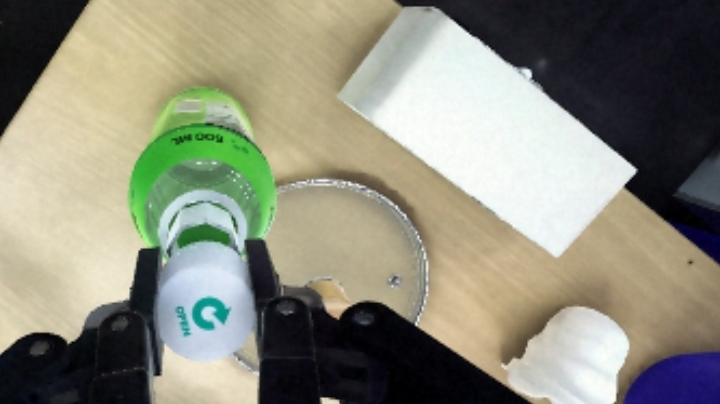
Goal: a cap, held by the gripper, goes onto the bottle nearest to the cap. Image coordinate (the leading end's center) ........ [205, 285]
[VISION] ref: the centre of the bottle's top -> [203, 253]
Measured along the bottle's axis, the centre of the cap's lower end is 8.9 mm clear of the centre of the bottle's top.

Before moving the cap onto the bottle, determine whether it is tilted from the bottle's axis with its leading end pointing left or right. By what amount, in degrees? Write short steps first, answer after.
Leading end at [205, 285]
20 mm back along its center line: [205, 313]
If it were straight, that would be at [205, 318]
The difference has a component of 0.2 px left
At about 3.53 px/mm, that's 0.2 / 3.53 = 0.1 mm
Its back end leans asin(0.1 / 20) = 0° that way
Answer: 0°
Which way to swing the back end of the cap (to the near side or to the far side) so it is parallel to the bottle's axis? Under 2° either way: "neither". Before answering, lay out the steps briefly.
Leading end at [205, 285]
20 mm back along its center line: [205, 313]
If it were straight, that would be at [205, 318]
The difference has a component of 5.2 px to the near side
At about 3.17 px/mm, that's 5.2 / 3.17 = 1.6 mm
Its back end leans asin(1.6 / 20) = 5° that way, so its leading end points to the far side
Answer: far side
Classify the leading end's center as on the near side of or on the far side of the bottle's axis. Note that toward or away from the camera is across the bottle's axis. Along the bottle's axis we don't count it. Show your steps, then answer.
Leading end at [205, 285], bottle at [203, 253]
Gap along the axis ≈ 8.9 mm
Pushed straight on, it lands at [205, 272]
Its miss has a component of 18.9 px to the far side
Scale that way ≈ 2.75 px/mm
Offset = 18.9 / 2.75 = 6.9 mm
Answer: far side
